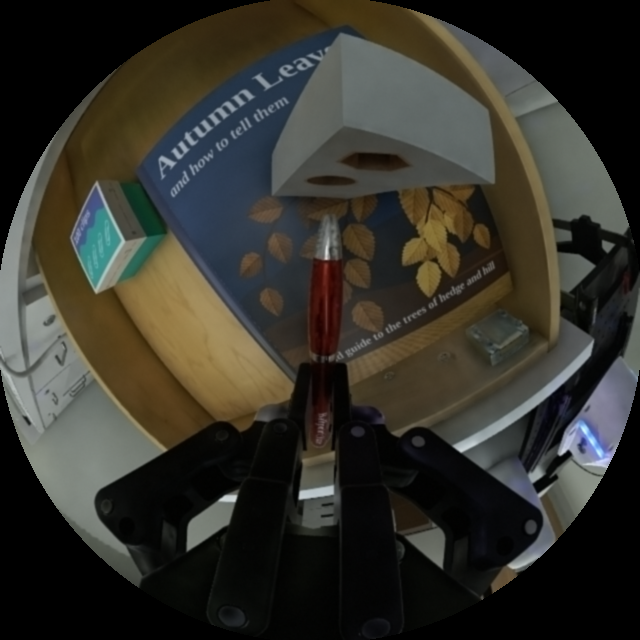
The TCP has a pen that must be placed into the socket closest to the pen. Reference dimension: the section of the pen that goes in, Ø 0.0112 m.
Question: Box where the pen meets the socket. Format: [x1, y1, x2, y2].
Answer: [250, 100, 440, 290]
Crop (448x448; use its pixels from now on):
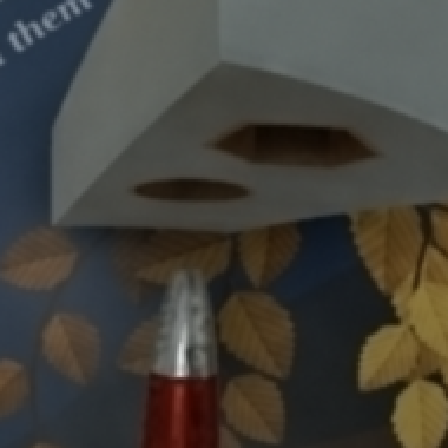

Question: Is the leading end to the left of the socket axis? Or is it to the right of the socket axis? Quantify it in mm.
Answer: left, 0.4 mm

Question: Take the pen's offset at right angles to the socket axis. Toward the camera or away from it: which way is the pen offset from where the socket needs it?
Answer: Toward

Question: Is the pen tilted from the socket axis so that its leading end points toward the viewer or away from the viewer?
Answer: toward
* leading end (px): [187, 268]
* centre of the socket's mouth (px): [191, 191]
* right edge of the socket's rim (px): [248, 193]
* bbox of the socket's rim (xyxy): [133, 179, 248, 201]
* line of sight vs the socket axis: 78 deg
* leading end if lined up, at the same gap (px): [190, 270]
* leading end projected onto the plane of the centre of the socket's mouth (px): [188, 185]
